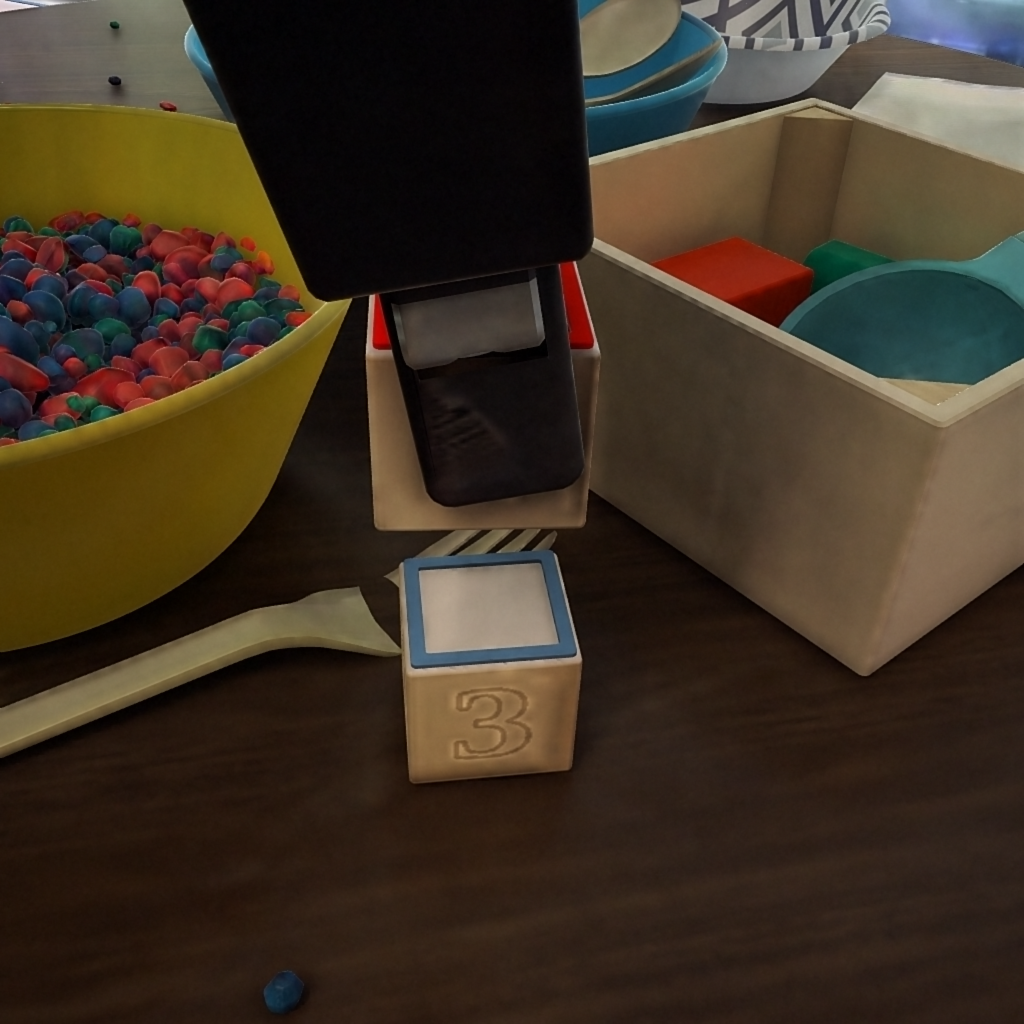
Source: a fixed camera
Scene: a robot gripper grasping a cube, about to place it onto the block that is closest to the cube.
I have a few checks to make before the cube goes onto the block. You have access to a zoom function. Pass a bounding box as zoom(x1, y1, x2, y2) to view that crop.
zoom(130, 350, 700, 920)
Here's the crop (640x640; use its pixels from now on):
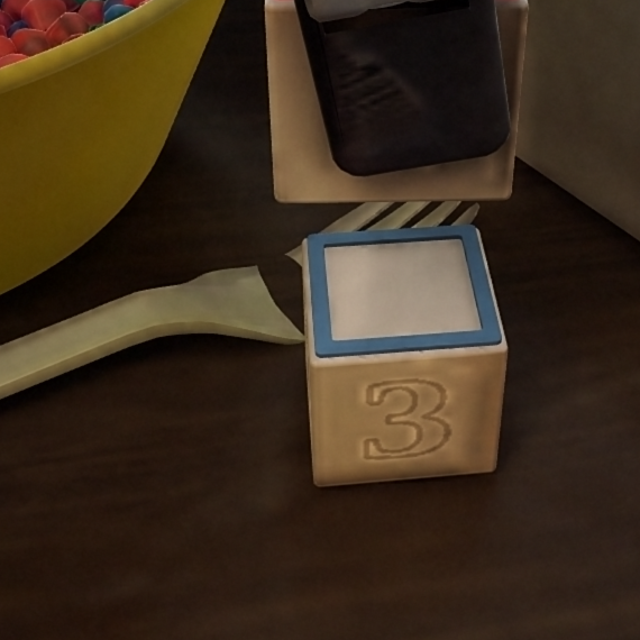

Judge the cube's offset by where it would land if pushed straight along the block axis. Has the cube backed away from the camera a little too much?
No

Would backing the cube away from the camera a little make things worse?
No

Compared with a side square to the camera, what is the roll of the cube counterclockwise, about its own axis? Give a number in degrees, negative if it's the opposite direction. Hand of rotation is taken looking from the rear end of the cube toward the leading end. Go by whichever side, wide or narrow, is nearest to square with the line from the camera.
+3

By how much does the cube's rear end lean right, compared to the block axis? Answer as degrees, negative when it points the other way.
0

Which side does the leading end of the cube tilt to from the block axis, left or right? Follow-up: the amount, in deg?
0 degrees

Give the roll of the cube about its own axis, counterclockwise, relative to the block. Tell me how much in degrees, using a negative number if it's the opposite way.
-3

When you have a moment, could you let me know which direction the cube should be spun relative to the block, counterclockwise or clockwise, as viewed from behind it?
Counterclockwise

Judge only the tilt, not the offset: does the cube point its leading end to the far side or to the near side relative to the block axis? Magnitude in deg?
0 degrees
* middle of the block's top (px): (400, 284)
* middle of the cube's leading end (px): (388, 136)
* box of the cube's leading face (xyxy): [274, 75, 511, 208]
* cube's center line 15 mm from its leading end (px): (389, 42)
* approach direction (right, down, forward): [-0.03, 0.80, 0.60]
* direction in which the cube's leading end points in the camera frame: [-0.03, 0.80, 0.60]
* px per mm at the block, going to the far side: 4.2
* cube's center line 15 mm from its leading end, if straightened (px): (389, 42)
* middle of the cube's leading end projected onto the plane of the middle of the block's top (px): (386, 322)
